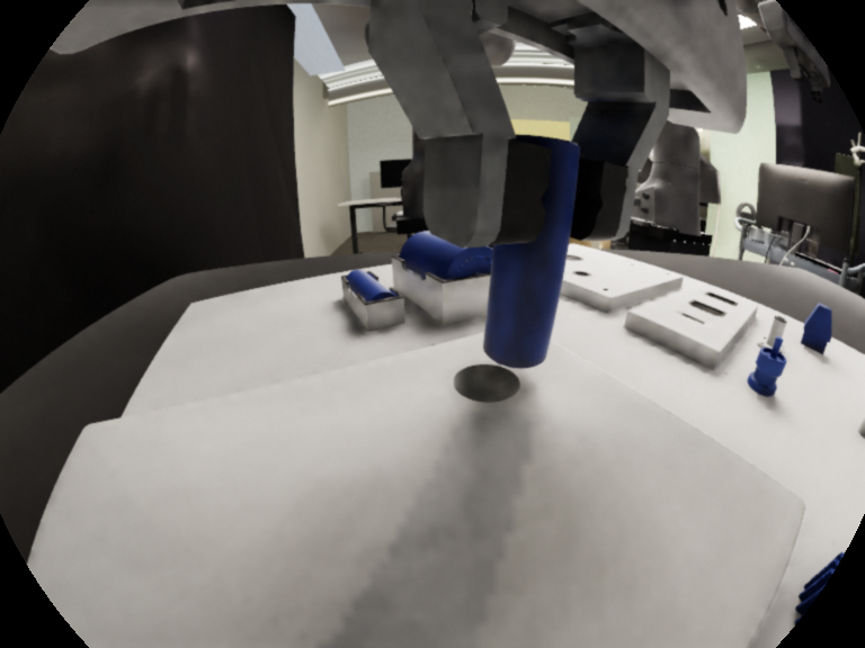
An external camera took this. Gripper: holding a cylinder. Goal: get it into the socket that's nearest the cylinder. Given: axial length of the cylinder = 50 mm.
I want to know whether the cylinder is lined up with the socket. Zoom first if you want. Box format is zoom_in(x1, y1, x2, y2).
zoom_in(400, 190, 670, 460)
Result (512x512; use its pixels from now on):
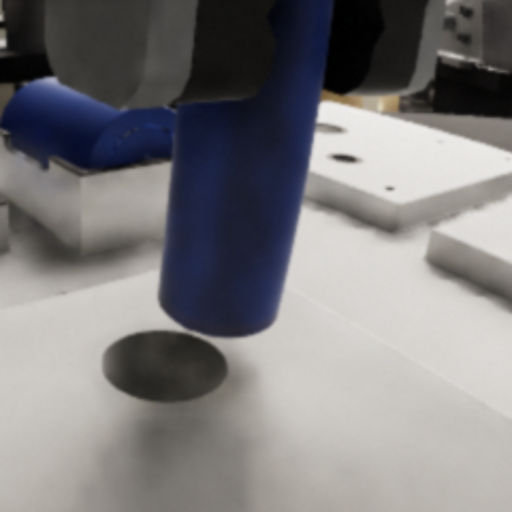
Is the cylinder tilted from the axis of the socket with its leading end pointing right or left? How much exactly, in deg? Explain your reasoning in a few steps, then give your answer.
Leading end at (217, 303)
20 mm back along its center line: (240, 161)
If it were straight, that would be at (229, 156)
The difference has a component of 10.8 px right
At about 8.32 px/mm, that's 10.8 / 8.32 = 1.3 mm
Its rear end leans asin(1.3 / 20) = 4° that way, so its leading end points left
Answer: left, 4°
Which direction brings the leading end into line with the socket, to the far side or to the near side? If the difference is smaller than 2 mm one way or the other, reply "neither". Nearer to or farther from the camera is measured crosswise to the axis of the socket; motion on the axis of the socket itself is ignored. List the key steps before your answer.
Leading end at (217, 303), socket at (164, 362)
Gap along the axis ≈ 7.3 mm
Pushed straight in, it lands at (213, 349)
Its miss has a component of 16.6 px to the far side
Scale that way ≈ 4.04 px/mm
Offset = 16.6 / 4.04 = 4.1 mm
Answer: near side
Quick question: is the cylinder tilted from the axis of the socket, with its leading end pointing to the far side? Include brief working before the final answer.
If it were straight, the cylinder would be seen about 62° from end-on
It's seen about 57° from end-on
Its rear end leans 62 - 57 = 5° to the near side, so its leading end points to the far side
Answer: yes
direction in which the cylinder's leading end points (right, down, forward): [-0.02, 0.87, 0.49]
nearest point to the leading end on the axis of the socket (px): (167, 315)
